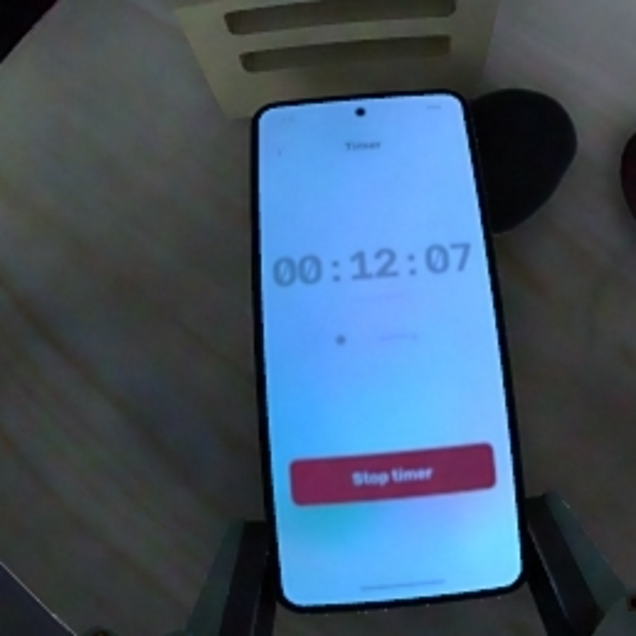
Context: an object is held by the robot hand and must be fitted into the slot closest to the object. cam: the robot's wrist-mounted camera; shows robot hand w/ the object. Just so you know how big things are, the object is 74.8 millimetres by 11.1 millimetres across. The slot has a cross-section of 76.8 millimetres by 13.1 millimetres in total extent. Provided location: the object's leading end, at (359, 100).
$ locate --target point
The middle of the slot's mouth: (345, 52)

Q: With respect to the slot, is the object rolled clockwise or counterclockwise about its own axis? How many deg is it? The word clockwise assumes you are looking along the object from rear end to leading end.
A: 1° clockwise
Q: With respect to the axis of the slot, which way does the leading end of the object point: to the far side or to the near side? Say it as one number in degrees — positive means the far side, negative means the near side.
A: 1
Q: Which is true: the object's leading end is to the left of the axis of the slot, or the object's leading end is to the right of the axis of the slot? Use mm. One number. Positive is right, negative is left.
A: 3.6
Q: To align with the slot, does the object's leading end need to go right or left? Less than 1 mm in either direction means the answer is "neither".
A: Left
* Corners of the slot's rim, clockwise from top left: (237, 53), (452, 34), (449, 56), (245, 74)
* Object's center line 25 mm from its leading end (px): (364, 162)
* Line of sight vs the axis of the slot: 52°
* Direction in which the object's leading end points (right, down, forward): [-0.09, -0.97, 0.24]
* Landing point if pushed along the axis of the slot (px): (355, 51)
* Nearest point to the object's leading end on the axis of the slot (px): (348, 100)
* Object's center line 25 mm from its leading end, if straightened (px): (364, 163)
